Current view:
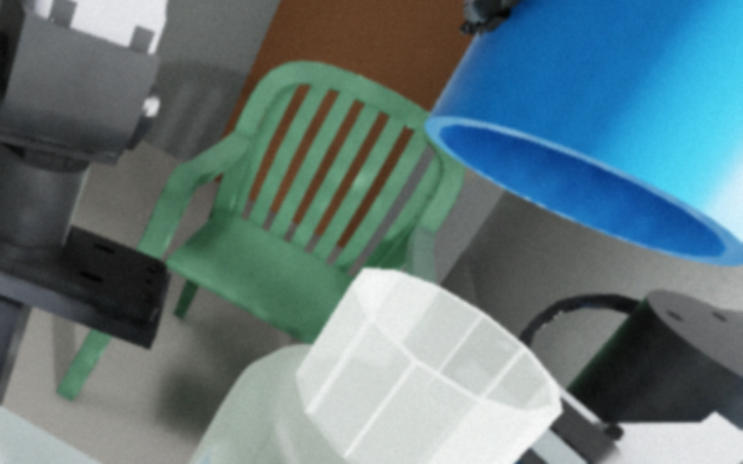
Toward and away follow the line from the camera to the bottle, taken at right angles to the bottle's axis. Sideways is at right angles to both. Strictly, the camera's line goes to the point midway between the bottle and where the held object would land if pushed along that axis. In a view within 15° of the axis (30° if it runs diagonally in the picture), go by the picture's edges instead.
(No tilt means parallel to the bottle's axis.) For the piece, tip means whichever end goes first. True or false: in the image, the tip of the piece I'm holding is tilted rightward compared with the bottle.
True
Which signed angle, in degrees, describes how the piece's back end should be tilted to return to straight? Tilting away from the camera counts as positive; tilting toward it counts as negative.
-16°
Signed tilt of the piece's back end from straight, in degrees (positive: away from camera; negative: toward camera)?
+16°
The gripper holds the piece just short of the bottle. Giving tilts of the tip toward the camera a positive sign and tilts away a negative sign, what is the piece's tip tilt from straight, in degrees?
+16°
